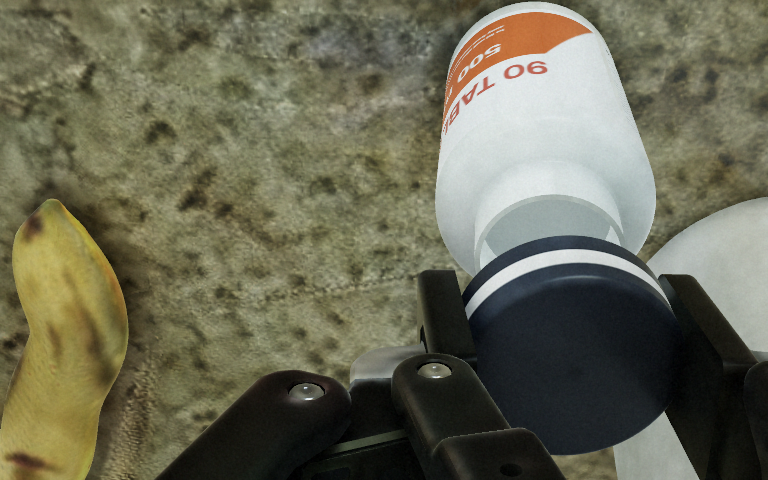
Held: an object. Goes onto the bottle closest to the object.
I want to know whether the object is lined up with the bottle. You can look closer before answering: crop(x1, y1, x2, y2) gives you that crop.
crop(350, 80, 750, 480)
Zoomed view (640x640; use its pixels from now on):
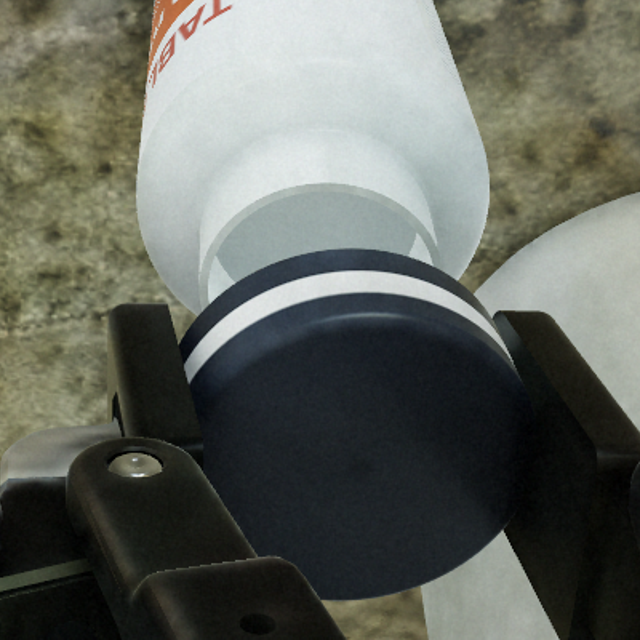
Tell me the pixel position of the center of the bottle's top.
(320, 289)
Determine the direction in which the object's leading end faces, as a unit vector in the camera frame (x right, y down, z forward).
[0.00, -0.50, 0.87]
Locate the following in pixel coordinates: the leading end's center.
(333, 393)
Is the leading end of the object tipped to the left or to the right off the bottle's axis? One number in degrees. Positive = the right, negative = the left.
-5.4
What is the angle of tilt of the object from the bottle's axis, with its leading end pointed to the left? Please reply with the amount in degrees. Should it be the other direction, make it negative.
5.4
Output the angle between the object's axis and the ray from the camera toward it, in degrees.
36.8
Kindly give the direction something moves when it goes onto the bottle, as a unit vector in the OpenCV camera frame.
[0.10, -0.52, 0.85]
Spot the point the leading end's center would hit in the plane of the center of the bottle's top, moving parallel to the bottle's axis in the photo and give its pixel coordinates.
(321, 288)
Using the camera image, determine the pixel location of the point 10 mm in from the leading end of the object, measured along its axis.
(348, 445)
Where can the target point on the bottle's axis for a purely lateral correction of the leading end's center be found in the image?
(332, 393)
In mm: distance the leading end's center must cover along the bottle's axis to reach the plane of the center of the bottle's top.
22.9 mm
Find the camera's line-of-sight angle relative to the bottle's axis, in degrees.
32.7
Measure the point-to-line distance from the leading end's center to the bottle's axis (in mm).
0.2
